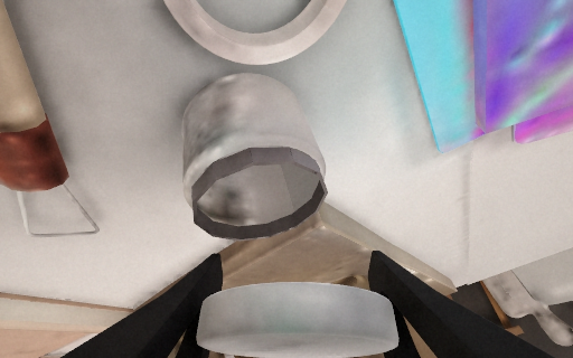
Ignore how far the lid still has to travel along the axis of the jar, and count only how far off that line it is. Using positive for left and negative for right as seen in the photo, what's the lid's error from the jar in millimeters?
-3.4 mm

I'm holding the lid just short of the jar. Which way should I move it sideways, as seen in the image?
Left.

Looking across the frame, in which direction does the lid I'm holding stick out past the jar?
To the right.

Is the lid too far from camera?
Yes

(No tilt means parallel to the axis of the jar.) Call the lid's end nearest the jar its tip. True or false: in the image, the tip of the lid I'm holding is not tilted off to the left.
True

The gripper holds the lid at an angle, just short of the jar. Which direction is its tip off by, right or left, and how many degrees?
Right, 14 degrees

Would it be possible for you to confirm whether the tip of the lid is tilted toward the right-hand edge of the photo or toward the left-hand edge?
It is tilted toward the right-hand edge.
